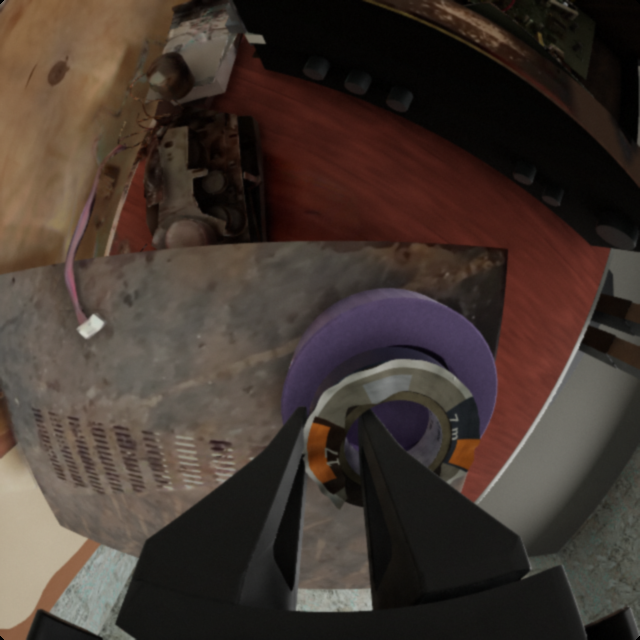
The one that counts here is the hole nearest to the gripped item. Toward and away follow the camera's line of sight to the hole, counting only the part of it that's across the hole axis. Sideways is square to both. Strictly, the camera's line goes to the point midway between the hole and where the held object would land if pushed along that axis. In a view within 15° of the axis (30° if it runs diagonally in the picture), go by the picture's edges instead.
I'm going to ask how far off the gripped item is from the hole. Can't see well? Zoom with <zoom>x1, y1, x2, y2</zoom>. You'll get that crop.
<zoom>280, 230, 630, 580</zoom>
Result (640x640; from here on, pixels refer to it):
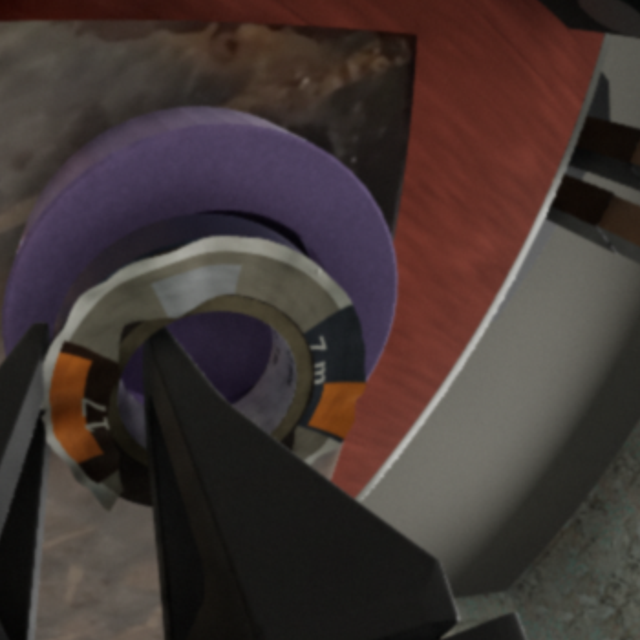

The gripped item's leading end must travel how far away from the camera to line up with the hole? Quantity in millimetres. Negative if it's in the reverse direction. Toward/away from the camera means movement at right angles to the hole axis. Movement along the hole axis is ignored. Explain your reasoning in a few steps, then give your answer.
Leading end at [195, 351], hole at [212, 333]
Gap along the axis ≈ 15.6 mm
Pushed straight in, it lands at [184, 317]
Its miss has a component of 24.4 px towards the camera
Scale that way ≈ 3.51 px/mm
Offset = 24.4 / 3.51 = 7.0 mm
Answer: +7.0

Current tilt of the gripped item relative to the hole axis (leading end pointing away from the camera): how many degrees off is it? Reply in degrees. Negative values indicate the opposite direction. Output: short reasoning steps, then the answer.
Leading end at [195, 351]
10 mm back along its center line: [202, 374]
If it were straight, that would be at [203, 377]
The difference has a component of 3.0 px towards the camera
At about 3.99 px/mm, that's 3.0 / 3.99 = 0.8 mm
Its tail end leans asin(0.8 / 10) = 5° that way, so its leading end points away from the camera
Answer: +5

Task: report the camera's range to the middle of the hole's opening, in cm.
14.0 cm
